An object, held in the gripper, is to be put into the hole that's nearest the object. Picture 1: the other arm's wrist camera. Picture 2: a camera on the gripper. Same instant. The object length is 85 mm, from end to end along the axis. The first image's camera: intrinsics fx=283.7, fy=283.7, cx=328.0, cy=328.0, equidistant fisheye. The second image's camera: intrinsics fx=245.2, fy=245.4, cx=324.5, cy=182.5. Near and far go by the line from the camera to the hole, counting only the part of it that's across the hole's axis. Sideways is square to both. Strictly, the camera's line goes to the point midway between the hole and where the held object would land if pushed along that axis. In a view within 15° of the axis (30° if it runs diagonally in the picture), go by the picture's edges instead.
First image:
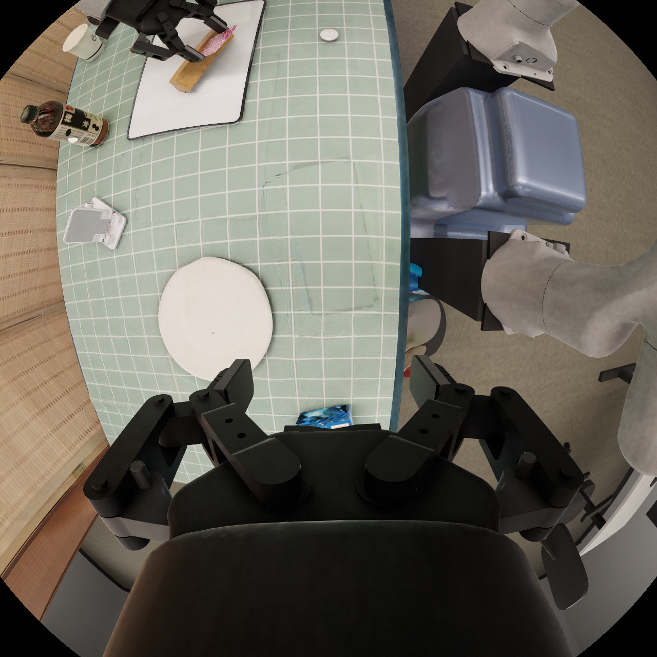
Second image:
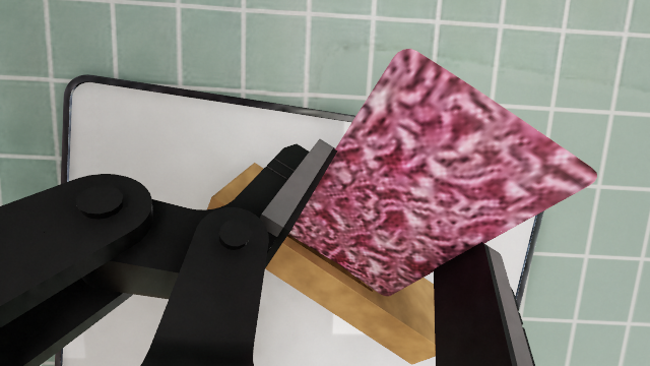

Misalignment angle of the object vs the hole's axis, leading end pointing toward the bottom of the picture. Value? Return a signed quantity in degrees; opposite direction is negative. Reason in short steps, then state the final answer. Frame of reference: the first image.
Leading end at (201, 50)
50 mm back along its center line: (215, 43)
If it were straight, that would be at (217, 46)
The difference has a component of 3.4 px toward the top of the picture
At about 0.59 px/mm, that's 3.4 / 0.59 = 5.8 mm
Its tail end leans asin(5.8 / 50) = 7° that way, so its leading end points toward the bottom of the picture
=> +7
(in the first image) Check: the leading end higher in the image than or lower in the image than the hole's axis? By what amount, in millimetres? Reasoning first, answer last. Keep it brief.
Leading end at (201, 50), hole at (203, 49)
Gap along the axis ≈ 2.9 mm
Pushed straight in, it lands at (200, 50)
Its miss has a component of 1.0 px toward the bottom of the picture
Scale that way ≈ 0.53 px/mm
Offset = 1.0 / 0.53 = 1.9 mm
=> 1.9 mm lower
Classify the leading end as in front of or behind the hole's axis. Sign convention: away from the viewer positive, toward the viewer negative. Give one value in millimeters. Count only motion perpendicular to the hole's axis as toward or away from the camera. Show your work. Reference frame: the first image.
The first image: leading end at (201, 50), hole at (203, 49)
The second image: leading end at (335, 263), hole at (322, 255)
Let g be the gap along the axis, d the offset away from the first image's camera, and s the offset downward in the first image
s ≈ 1.9 mm
In the first image it looks -4.3 mm out along the axis: 0.48 g + 0.88 d = -4.3
In the second image it looks 1.6 mm out along the axis: 0.68 g + 0.27 d + 0.68 s = 1.6
Solving: g = 3.1 mm, d = -6.6 mm
=> -6.6
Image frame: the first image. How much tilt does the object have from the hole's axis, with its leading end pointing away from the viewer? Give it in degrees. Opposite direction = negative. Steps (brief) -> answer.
If it were straight, the object would be seen about 28° from end-on
It's seen about 26° from end-on
Its tail end leans 28 - 26 = 2° toward the viewer, so its leading end points away from the viewer
=> +2
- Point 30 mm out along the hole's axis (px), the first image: (213, 46)
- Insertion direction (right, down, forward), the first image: [-0.76, -0.56, 0.33]
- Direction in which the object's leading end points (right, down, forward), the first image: [-0.72, -0.53, 0.45]
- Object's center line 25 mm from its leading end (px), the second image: (364, 237)
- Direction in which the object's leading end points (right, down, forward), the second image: [-0.42, 0.62, 0.66]
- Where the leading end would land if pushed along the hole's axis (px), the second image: (331, 266)
